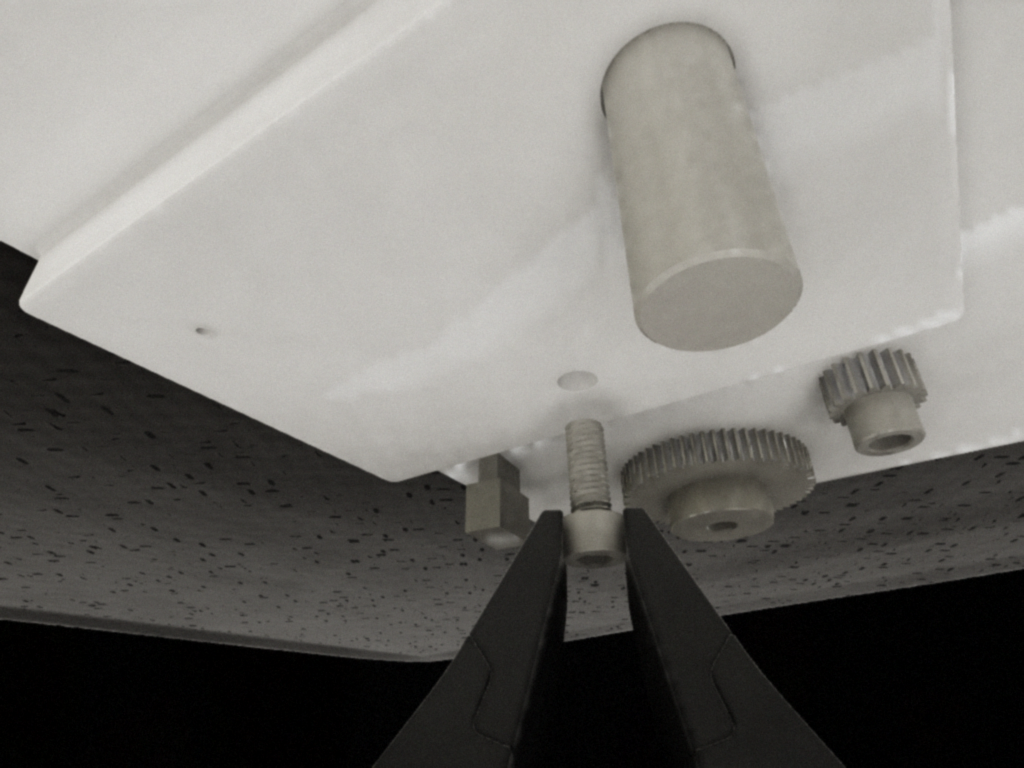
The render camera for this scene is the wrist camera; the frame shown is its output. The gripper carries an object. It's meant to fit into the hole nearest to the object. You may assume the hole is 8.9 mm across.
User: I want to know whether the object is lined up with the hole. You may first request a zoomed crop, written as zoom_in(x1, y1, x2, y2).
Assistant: zoom_in(450, 260, 770, 580)
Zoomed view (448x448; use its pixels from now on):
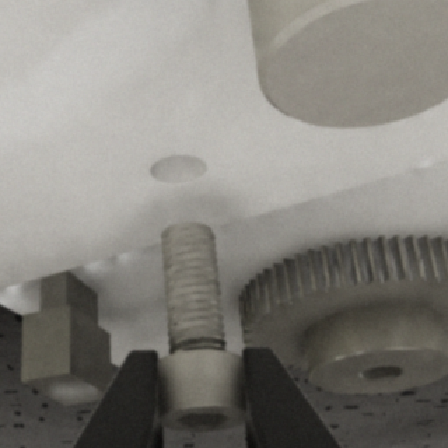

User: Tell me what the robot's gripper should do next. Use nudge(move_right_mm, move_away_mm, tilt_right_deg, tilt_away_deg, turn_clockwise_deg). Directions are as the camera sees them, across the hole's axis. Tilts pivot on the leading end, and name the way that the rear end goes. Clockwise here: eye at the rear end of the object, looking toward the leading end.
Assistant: nudge(-0.6, 2.0, 0, 0, 0)
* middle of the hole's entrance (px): (178, 171)
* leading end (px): (187, 234)
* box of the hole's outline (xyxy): [150, 156, 206, 184]
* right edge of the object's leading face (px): (215, 232)
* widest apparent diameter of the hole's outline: 56 px
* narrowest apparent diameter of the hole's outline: 28 px
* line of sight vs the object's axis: 63 degrees
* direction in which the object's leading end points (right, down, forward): [-0.02, -0.86, 0.51]
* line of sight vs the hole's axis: 59 degrees
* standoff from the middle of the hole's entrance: 12.6 mm
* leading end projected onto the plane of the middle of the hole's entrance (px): (182, 164)
